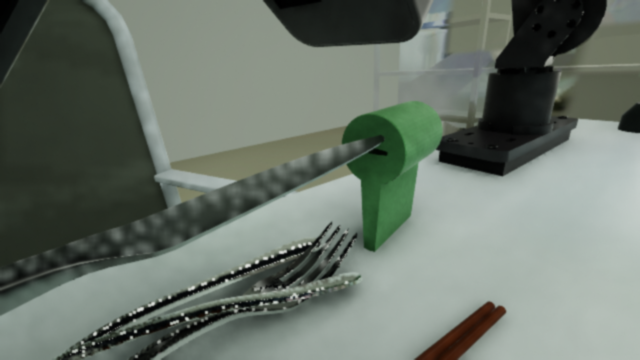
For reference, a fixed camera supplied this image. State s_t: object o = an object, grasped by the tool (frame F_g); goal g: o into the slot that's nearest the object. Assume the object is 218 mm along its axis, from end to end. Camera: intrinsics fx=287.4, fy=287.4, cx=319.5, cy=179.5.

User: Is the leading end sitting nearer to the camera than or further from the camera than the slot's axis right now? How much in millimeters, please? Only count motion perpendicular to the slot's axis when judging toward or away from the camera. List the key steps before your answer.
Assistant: Leading end at (382, 136), slot at (371, 150)
Gap along the axis ≈ 10.3 mm
Pushed straight in, it lands at (392, 131)
Its miss has a component of 27.7 px nearer to the camera
Scale that way ≈ 1.85 px/mm
Offset = 27.7 / 1.85 = 15.0 mm
=> Nearer, 15.0 mm

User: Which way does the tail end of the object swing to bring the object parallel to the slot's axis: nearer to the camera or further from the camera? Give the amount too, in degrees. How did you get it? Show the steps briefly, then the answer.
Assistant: Leading end at (382, 136)
50 mm back along its center line: (302, 170)
If it were straight, that would be at (305, 169)
The difference has a component of 3.2 px further from the camera
At about 2.2 px/mm, that's 3.2 / 2.2 = 1.5 mm
Its tail end leans asin(1.5 / 50) = 2° that way, so its leading end points nearer to the camera
=> Nearer, 2 degrees

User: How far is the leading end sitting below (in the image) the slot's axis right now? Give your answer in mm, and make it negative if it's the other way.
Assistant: -4.1
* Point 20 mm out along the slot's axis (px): (348, 161)
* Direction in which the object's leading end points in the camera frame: [0.65, -0.32, 0.69]
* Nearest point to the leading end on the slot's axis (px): (360, 156)
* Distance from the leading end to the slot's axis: 15.5 mm
